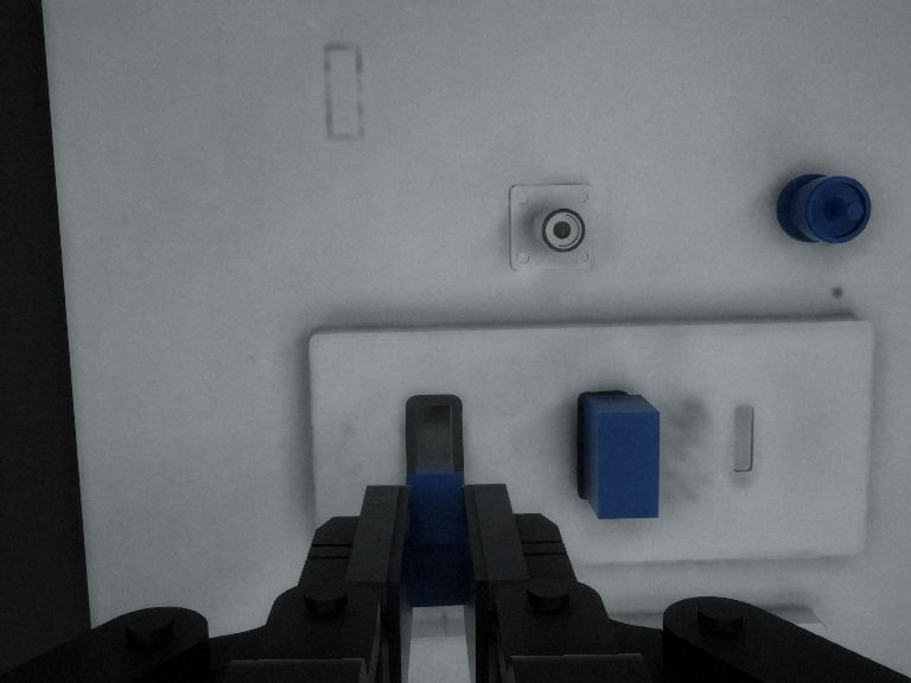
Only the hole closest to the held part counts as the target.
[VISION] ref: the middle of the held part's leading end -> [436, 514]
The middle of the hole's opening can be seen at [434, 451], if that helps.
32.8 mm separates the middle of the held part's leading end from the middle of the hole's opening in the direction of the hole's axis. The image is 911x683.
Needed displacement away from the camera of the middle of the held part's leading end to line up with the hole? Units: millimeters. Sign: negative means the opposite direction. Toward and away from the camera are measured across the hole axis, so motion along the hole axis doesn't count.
-2.5
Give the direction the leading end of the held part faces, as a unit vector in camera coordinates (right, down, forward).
[-0.02, -0.17, 0.99]
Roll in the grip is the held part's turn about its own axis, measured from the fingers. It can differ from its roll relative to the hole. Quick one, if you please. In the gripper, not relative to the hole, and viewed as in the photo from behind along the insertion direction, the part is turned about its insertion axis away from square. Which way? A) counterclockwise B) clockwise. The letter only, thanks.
A
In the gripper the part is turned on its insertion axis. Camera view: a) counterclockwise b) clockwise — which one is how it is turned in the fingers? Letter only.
a
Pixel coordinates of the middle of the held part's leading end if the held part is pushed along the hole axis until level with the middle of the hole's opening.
[433, 463]
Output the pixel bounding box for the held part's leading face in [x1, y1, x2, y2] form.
[415, 463, 457, 564]
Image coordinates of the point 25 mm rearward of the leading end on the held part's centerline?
[437, 570]
